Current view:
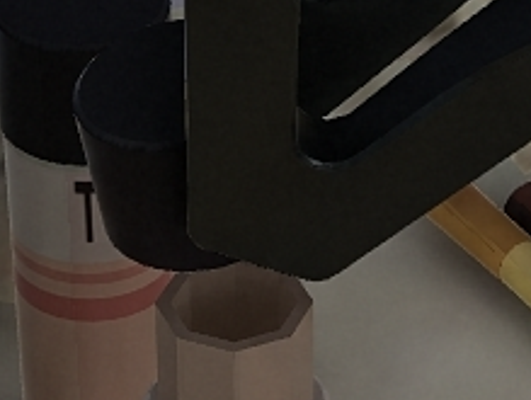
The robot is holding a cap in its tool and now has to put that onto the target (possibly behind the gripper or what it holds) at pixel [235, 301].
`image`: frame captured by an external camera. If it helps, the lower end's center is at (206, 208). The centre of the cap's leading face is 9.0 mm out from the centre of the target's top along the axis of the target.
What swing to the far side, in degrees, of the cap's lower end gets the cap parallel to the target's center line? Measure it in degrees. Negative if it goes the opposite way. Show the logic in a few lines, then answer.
Lower end at (206, 208)
10 mm back along its center line: (187, 128)
If it were straight, that would be at (203, 123)
The difference has a component of 3.9 px to the near side
At about 6.04 px/mm, that's 3.9 / 6.04 = 0.6 mm
Its tail end leans asin(0.6 / 10) = 3° that way, so its lower end points to the far side
=> -3
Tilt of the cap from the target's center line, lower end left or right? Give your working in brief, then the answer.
Lower end at (206, 208)
10 mm back along its center line: (187, 128)
If it were straight, that would be at (203, 123)
The difference has a component of 16.6 px left
At about 10.64 px/mm, that's 16.6 / 10.64 = 1.6 mm
Its tail end leans asin(1.6 / 10) = 9° that way, so its lower end points right
=> right
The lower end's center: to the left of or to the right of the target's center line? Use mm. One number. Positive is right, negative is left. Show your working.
Lower end at (206, 208), target at (235, 301)
Gap along the axis ≈ 9.0 mm
Pushed straight on, it lands at (208, 282)
Its miss has a component of 26.5 px left
Scale that way ≈ 10.26 px/mm
Offset = 26.5 / 10.26 = 2.6 mm
=> -2.6
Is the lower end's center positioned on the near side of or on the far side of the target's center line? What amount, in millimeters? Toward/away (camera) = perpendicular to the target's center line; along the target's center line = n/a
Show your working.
Lower end at (206, 208), target at (235, 301)
Gap along the axis ≈ 9.0 mm
Pushed straight on, it lands at (208, 282)
Its miss has a component of 20.3 px to the far side
Scale that way ≈ 6.27 px/mm
Offset = 20.3 / 6.27 = 3.2 mm
=> 3.2 mm to the far side
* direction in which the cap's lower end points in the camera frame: [0.12, 0.75, 0.65]
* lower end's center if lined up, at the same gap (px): (233, 227)
